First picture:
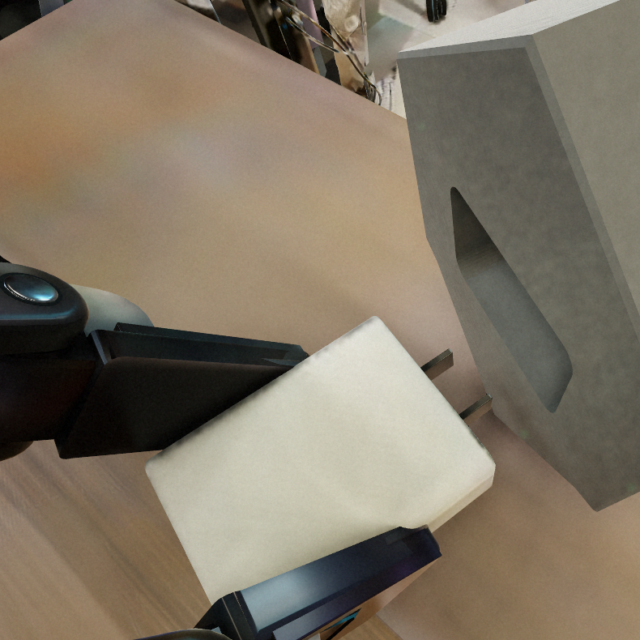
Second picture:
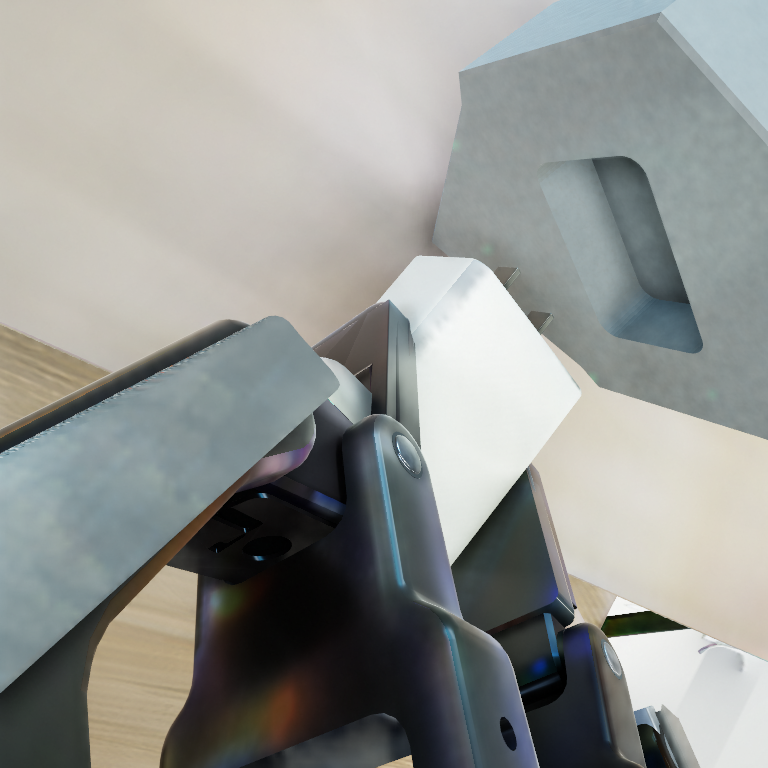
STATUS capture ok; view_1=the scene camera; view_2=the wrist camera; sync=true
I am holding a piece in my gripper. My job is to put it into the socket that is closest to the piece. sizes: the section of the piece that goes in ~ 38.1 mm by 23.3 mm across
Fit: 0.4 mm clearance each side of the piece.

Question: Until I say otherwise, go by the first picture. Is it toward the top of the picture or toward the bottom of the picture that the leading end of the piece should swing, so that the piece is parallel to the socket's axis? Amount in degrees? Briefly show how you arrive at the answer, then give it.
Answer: Leading end at x=470, y=378
50 mm back along its center line: x=253, y=533
If it were straight, that would be at x=239, y=492
The difference has a component of 39.8 px toward the bottom of the picture
At about 5.35 px/mm, that's 39.8 / 5.35 = 7.4 mm
Its rear end leans asin(7.4 / 50) = 9° that way, so its leading end points toward the top of the picture
Final answer: 9° down

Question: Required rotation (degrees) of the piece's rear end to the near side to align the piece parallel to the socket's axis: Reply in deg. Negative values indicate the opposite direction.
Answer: -6

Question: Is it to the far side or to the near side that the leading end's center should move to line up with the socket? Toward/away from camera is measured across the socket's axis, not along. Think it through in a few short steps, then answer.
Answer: The first picture: leading end at x=470, y=378, socket at x=503, y=304
The second picture: leading end at x=526, y=291, socket at x=619, y=259
Let g be the gap along the axis, d the offset away from the first picture's camera, and s the offset downward in the first picture
s ≈ 9.8 mm
In the first picture it looks 12.2 mm out along the axis: 0.96 g + 0.29 d - 0.02 s = 12.2
In the second picture it looks -7.3 mm across the axis (down is positive): -0.85 d + 0.53 s = -7.3
Solving: g = 8.5 mm, d = 14.7 mm
Final answer: near side

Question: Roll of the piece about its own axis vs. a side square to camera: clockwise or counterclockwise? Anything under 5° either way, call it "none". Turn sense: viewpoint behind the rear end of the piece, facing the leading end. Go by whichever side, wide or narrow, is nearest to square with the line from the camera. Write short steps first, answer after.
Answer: Across its leading end, its midline runs from x=449, y=354 to x=492, y=403
Square to the camera, that would run from x=450, y=350 to x=490, y=406
So it's rolled about 20° counterclockwise
Final answer: counterclockwise

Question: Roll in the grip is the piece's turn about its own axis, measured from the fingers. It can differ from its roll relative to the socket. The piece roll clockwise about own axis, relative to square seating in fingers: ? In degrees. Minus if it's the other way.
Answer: 2

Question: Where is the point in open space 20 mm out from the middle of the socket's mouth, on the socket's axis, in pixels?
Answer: x=400, y=353

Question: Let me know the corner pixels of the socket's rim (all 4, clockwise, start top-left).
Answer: x=449, y=176, x=577, y=365, x=551, y=418, x=456, y=266

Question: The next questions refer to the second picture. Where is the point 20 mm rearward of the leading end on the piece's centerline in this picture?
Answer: x=465, y=369

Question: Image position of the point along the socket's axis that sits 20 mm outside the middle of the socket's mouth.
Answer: x=540, y=329

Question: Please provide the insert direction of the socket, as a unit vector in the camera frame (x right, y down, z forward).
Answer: [0.74, -0.63, 0.24]

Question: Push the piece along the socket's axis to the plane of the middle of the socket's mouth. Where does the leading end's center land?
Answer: x=556, y=265

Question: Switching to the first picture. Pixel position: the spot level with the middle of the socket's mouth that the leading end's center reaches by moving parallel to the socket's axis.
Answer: x=506, y=360
